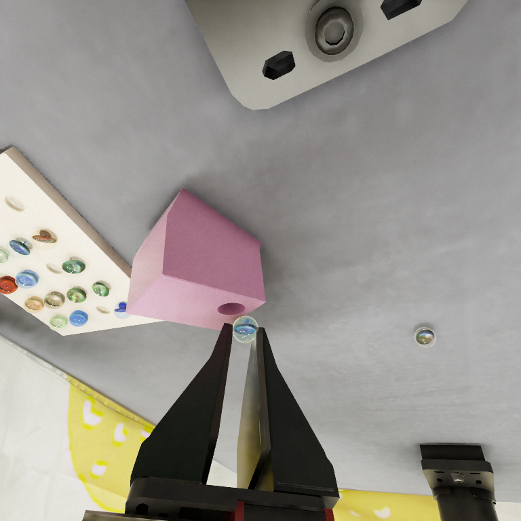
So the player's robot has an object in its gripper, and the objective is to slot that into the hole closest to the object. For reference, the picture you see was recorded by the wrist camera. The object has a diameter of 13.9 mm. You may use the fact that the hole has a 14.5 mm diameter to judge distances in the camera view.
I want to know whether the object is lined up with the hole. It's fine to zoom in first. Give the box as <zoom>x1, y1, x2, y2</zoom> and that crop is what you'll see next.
<zoom>190, 280, 290, 380</zoom>
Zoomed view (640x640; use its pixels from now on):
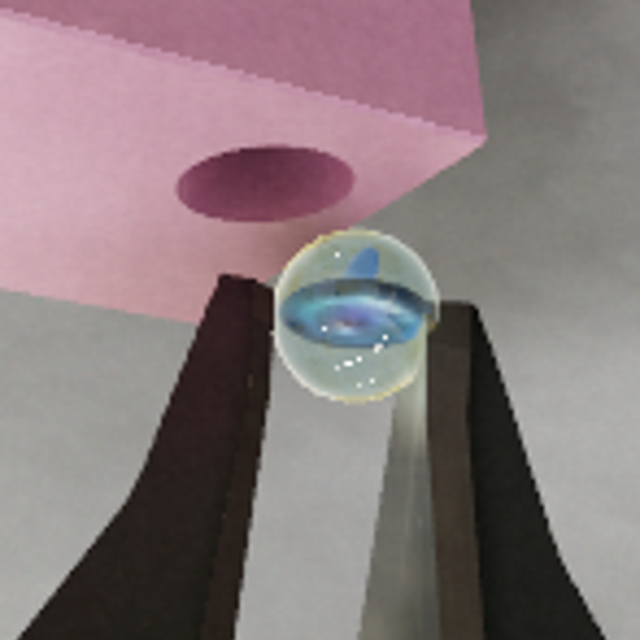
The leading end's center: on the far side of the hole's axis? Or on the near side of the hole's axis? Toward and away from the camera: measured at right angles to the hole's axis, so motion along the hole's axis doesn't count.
Far side
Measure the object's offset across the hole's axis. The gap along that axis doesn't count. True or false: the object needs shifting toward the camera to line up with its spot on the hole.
True
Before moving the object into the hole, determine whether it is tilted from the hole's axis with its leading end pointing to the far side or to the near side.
Far side
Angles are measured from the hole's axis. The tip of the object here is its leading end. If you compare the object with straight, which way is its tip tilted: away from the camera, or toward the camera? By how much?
Away from the camera, 6 degrees
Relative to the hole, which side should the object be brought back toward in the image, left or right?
Left
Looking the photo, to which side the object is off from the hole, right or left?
Right
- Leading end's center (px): (357, 240)
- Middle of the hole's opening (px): (265, 185)
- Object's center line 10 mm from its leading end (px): (355, 349)
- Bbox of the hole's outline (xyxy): [175, 145, 355, 222]
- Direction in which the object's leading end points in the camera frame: [-0.01, -0.77, 0.63]
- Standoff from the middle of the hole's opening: 0.15 cm
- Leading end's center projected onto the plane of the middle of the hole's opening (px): (356, 223)
